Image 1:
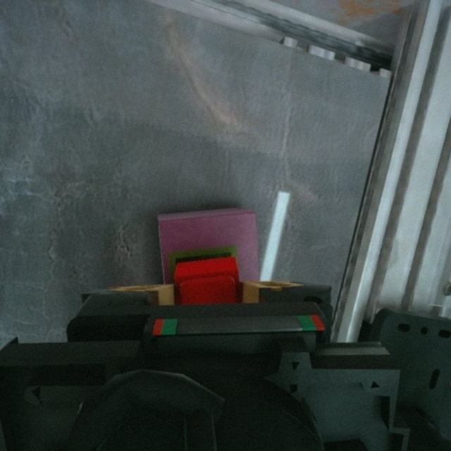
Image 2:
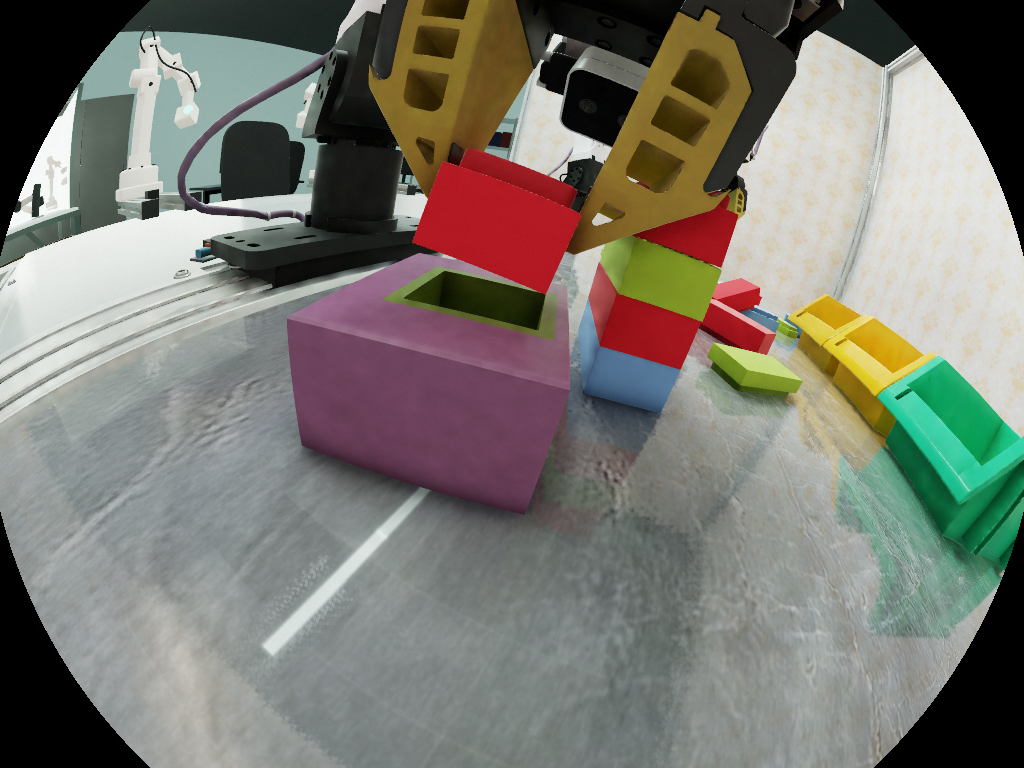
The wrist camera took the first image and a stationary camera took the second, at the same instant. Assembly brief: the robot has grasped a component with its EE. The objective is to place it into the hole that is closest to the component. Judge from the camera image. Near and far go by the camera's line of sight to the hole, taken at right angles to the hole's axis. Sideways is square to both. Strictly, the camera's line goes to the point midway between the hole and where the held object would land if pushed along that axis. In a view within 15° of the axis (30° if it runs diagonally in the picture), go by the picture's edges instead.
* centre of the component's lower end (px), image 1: (209, 286)
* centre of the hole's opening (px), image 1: (205, 282)
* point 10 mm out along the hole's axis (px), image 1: (208, 287)
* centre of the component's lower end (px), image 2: (487, 260)
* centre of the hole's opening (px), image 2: (483, 294)
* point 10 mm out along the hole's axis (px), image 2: (490, 258)
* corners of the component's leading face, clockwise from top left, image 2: (411, 242), (445, 237), (543, 276), (545, 295)
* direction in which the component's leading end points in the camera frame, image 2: [-0.38, 0.83, 0.40]
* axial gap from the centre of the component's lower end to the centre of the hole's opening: 9.3 mm
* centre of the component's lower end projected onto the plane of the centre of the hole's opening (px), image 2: (480, 294)
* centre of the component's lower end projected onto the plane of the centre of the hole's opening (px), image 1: (207, 281)

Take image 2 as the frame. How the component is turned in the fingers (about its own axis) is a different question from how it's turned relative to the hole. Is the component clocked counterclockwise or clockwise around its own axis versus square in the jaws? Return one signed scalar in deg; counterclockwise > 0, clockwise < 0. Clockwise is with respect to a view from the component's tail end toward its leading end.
6

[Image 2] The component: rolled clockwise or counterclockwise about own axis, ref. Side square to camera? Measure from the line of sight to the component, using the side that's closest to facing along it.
clockwise

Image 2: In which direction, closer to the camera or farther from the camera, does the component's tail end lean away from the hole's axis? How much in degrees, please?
4° farther

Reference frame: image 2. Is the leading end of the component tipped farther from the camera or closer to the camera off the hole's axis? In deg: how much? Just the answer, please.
4° closer

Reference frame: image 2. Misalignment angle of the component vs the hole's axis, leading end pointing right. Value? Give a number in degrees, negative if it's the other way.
-10

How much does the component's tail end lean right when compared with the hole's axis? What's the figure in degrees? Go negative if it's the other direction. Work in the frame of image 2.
10

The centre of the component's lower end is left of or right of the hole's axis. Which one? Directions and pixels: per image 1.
right
